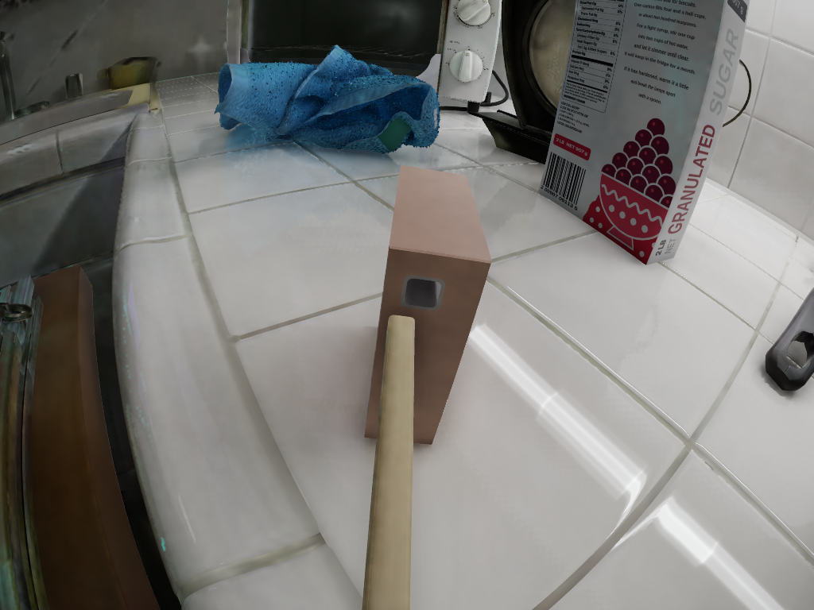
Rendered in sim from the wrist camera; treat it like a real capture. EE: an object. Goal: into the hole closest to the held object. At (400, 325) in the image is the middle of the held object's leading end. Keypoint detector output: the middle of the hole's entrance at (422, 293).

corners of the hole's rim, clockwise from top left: (408, 277), (442, 282), (435, 308), (403, 304)
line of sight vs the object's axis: 41°
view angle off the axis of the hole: 35°
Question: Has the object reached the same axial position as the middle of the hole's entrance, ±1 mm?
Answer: no
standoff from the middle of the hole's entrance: 11.9 mm
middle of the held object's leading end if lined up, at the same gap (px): (422, 338)
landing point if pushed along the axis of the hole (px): (403, 280)
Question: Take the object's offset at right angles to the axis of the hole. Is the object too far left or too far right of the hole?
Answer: left
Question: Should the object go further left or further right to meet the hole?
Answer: right
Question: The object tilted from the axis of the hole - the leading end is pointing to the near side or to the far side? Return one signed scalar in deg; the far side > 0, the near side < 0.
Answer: -1
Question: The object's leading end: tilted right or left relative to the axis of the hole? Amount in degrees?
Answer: 0°
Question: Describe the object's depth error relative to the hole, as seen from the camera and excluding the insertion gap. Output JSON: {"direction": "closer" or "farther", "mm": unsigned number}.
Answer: {"direction": "closer", "mm": 2.5}
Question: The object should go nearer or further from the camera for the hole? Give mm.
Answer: Further, 2.5 mm.
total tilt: 1°
